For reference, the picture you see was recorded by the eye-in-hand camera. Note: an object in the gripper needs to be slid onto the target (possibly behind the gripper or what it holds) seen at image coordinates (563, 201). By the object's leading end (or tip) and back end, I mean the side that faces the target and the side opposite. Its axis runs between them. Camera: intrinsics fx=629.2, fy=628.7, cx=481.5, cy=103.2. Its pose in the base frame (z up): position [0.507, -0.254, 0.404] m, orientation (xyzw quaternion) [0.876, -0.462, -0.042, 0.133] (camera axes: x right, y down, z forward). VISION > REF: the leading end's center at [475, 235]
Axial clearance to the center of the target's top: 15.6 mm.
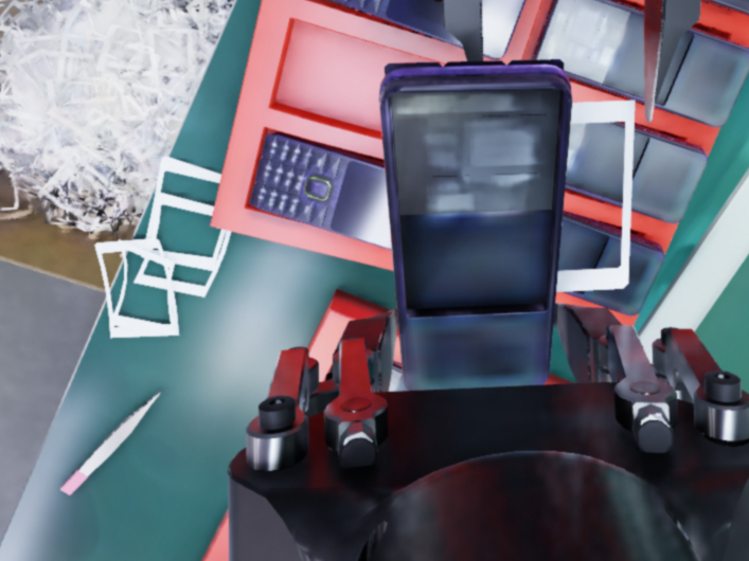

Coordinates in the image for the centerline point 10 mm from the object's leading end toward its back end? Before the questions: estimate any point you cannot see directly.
[476, 256]

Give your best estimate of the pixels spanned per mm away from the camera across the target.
2.6

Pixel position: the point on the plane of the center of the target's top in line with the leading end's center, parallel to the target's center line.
[473, 214]

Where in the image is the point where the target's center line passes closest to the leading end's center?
[571, 221]

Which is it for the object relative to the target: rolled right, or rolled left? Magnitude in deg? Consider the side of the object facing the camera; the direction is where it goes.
right, 1°

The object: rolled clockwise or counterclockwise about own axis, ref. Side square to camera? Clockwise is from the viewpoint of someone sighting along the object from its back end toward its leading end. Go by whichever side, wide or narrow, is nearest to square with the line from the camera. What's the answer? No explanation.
clockwise

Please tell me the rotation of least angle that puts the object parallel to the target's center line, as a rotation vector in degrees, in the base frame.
[-8, 10, 0]

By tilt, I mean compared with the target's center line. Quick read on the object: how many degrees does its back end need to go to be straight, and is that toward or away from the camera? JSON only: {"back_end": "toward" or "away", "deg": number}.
{"back_end": "toward", "deg": 13}

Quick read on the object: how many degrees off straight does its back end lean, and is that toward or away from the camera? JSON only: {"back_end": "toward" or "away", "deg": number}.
{"back_end": "away", "deg": 13}

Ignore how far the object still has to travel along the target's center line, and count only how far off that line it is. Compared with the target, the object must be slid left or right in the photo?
Right

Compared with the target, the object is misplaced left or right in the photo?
Left

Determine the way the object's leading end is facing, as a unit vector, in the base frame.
[0.18, 0.14, -0.97]

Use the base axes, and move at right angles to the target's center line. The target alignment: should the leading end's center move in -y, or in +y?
-y

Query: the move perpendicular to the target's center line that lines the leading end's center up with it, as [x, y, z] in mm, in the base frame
[21.8, -23.6, 0.0]
